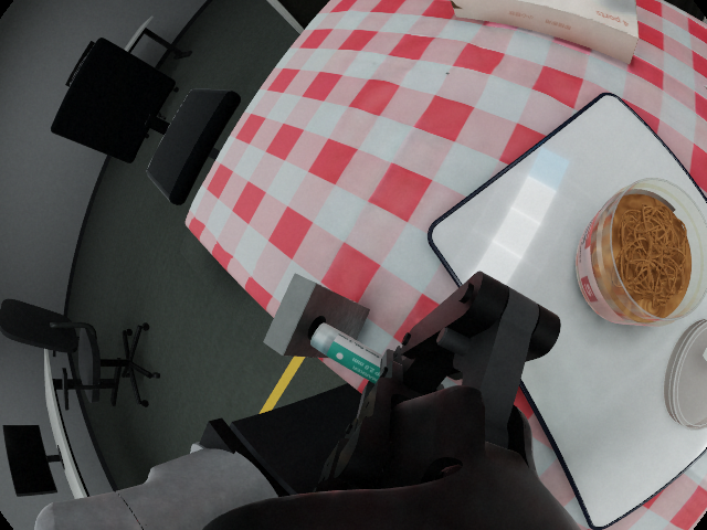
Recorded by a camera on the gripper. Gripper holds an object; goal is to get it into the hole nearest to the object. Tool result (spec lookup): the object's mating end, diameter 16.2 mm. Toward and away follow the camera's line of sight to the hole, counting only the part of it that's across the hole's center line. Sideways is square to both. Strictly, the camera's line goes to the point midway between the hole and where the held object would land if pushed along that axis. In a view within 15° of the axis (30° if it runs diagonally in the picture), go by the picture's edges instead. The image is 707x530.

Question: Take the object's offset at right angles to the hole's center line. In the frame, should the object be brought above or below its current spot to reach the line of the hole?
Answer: Above
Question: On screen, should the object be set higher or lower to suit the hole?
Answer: higher
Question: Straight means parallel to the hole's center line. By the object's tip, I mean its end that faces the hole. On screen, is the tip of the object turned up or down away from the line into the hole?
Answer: up
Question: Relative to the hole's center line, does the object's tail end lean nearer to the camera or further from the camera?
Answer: further
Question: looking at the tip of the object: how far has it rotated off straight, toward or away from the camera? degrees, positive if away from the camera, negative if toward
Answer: -18°
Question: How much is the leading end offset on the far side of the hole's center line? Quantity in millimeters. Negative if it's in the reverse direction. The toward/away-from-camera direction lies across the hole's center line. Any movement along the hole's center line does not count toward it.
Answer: -8
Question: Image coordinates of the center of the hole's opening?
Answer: x=317, y=328
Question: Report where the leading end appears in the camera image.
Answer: x=316, y=333
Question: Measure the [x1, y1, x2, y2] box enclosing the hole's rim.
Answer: [307, 315, 325, 340]
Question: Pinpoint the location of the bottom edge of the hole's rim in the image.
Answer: x=310, y=340
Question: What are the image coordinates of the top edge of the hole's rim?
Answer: x=323, y=316
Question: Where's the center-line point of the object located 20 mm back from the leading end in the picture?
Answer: x=346, y=351
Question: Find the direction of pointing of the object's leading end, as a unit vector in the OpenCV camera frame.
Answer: [-0.86, -0.46, 0.21]
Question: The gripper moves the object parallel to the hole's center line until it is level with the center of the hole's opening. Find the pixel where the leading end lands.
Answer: x=309, y=329
